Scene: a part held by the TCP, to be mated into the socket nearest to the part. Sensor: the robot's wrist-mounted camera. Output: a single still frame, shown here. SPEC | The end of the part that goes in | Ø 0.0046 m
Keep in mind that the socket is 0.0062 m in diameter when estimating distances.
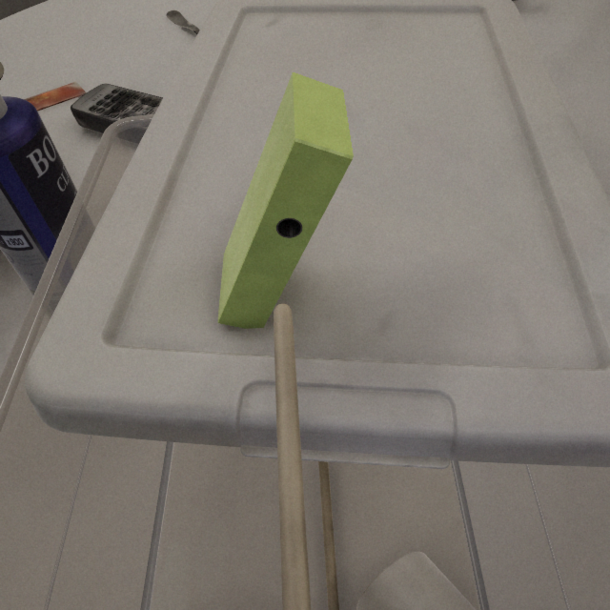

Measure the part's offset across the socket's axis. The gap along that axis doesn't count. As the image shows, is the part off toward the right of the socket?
No

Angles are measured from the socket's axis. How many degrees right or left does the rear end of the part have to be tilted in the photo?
1.7° left.

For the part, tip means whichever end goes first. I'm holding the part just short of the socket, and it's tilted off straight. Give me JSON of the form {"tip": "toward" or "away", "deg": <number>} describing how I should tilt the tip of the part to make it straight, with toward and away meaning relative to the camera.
{"tip": "away", "deg": 3.2}
